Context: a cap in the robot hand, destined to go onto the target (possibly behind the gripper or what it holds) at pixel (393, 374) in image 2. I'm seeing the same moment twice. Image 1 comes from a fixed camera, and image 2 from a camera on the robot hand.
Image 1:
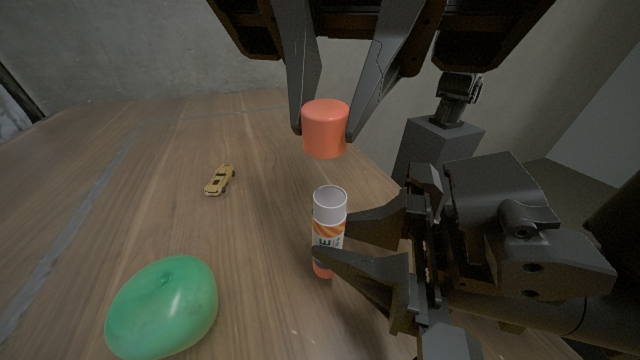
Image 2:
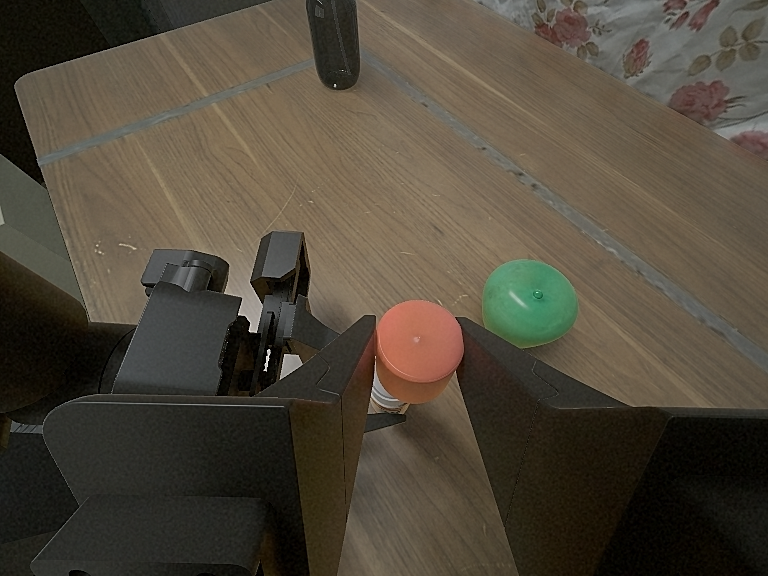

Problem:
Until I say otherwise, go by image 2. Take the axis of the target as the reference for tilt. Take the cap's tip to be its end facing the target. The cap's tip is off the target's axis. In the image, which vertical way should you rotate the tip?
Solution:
Up
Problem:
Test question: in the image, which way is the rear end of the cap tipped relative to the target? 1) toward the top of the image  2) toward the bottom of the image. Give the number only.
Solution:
1
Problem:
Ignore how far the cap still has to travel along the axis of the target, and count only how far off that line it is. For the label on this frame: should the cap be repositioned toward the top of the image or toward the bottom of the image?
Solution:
Top
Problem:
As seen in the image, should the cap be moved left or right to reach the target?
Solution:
Left
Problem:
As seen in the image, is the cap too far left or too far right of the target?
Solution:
Too far right
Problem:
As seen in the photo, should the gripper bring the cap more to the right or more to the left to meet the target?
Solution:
It should bring it more to the left.
